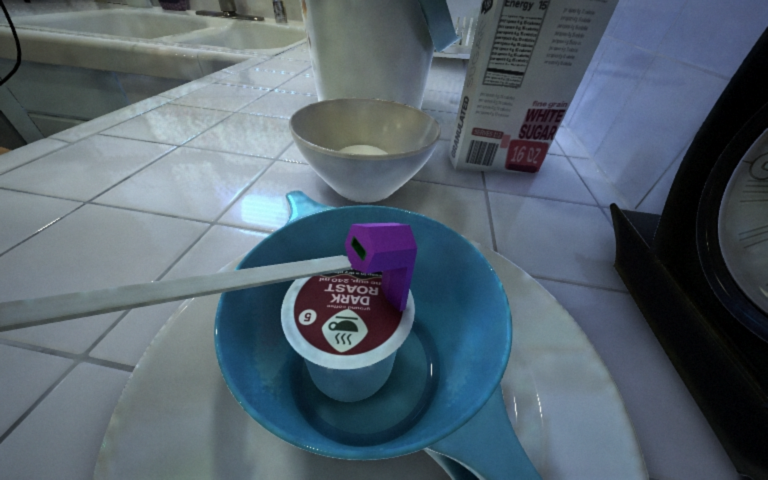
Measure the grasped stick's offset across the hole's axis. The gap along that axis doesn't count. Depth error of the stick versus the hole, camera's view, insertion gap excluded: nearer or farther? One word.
nearer
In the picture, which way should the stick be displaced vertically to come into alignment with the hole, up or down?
Up
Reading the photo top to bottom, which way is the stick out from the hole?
Toward the bottom
